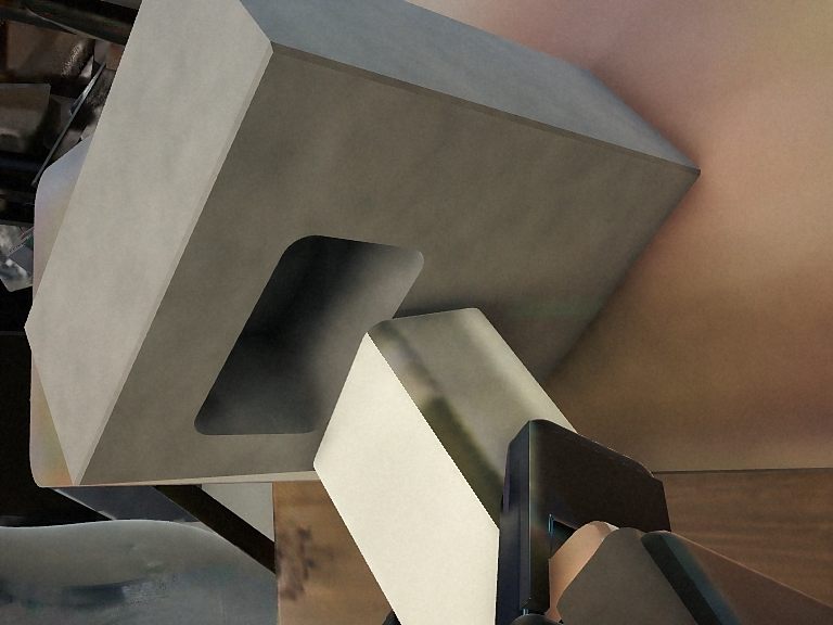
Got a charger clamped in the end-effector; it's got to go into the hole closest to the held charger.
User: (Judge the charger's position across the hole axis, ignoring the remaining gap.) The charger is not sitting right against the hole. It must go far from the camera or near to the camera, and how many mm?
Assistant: Near to the camera, by 22.6 mm.
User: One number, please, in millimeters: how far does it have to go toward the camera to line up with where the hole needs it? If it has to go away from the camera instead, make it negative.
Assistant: +22.6 mm
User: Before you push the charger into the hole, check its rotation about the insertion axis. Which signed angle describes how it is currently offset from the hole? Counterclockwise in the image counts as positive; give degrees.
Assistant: +12°
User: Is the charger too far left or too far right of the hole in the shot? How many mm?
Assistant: Right, 7.9 mm
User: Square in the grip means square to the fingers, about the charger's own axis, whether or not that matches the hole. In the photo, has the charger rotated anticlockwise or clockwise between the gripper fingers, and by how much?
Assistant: It has rotated 9° anticlockwise between the fingers.
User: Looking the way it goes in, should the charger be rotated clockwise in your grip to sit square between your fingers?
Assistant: Yes
